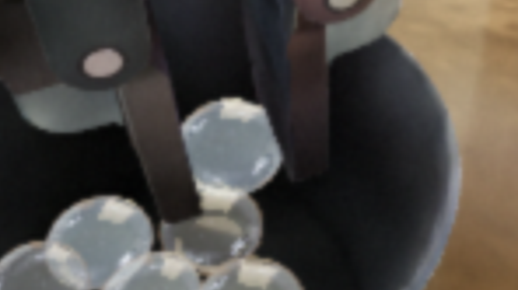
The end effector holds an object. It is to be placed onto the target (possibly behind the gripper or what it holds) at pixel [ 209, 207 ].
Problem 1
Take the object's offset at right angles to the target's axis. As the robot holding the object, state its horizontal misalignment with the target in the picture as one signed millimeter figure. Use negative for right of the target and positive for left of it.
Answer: -5 mm

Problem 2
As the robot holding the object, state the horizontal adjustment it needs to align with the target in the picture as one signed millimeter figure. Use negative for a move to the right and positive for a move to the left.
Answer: +5 mm

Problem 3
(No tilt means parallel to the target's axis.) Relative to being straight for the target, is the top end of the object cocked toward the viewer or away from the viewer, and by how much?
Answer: Toward the viewer, 10°
